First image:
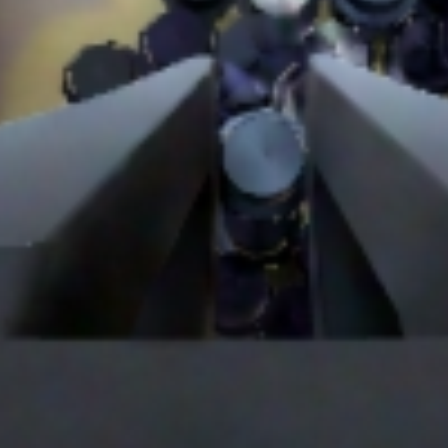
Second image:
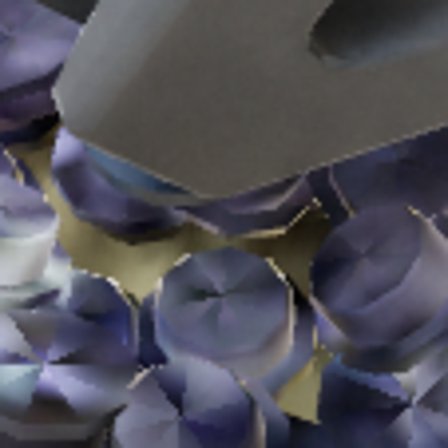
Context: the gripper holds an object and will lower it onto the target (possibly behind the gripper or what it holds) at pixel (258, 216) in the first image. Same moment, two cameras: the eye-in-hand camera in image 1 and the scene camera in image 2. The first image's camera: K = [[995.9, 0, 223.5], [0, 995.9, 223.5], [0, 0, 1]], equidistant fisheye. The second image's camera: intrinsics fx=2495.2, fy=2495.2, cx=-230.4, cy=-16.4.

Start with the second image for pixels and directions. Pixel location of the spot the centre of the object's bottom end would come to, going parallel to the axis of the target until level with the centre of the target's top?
(199, 298)
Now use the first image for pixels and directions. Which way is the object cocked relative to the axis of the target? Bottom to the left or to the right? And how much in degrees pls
0°
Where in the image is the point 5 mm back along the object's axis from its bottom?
(262, 156)
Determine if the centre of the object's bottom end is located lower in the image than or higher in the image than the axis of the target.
Higher
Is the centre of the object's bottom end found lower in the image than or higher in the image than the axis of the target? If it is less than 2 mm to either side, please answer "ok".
ok
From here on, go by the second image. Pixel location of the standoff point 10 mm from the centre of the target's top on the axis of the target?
(212, 207)
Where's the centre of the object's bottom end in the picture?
(180, 129)
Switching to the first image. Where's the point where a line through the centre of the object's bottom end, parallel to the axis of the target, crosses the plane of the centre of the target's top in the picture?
(259, 205)
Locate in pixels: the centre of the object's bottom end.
(262, 166)
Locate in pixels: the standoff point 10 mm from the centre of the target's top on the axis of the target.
(259, 197)
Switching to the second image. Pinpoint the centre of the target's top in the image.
(222, 296)
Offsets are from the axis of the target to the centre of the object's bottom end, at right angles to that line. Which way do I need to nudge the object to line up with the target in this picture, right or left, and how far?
Right, 1.6 mm
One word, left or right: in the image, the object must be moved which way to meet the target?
right
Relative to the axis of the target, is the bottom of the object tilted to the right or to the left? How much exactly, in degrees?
Left, 2°
